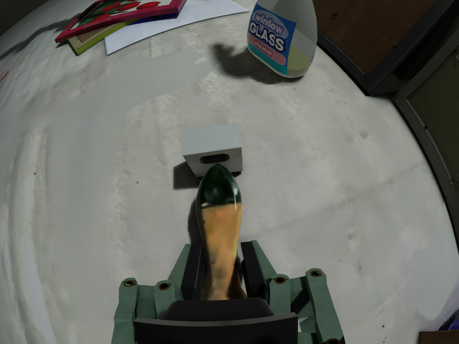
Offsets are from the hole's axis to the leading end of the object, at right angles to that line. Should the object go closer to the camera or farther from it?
Closer

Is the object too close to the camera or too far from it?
Too far

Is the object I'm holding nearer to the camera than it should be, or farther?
It's farther than it should be.

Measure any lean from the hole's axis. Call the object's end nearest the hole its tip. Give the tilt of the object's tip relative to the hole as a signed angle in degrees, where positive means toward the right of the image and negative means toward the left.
+4°

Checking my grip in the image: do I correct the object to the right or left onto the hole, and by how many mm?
Left, 2 mm

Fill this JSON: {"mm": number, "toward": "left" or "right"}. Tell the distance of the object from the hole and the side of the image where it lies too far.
{"mm": 2, "toward": "right"}
